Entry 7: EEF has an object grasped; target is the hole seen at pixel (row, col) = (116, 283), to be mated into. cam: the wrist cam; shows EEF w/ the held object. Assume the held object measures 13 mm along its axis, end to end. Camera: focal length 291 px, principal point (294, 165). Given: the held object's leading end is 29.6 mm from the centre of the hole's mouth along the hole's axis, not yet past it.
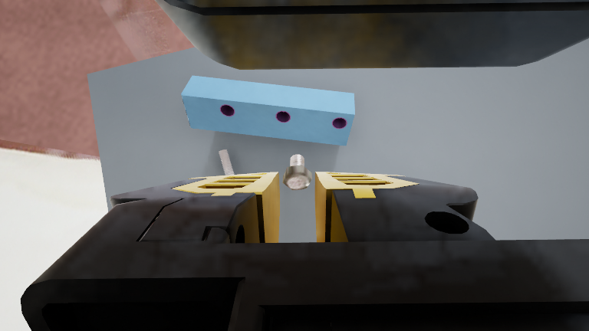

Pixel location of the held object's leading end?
(297, 159)

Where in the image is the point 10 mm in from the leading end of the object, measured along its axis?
(297, 176)

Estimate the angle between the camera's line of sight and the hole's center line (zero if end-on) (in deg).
40

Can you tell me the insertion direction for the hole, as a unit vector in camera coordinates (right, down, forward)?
[0.11, -0.75, 0.65]

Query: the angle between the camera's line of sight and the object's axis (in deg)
43

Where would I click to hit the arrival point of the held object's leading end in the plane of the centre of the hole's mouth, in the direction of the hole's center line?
(303, 114)

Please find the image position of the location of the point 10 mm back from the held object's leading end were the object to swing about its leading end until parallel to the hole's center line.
(294, 177)

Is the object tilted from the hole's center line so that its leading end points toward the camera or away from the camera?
Away

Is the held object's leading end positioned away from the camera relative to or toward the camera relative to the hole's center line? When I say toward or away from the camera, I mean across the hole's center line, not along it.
Toward

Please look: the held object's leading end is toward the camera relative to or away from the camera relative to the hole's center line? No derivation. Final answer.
Toward

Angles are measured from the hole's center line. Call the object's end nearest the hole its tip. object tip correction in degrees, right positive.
5

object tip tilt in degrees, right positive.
-5
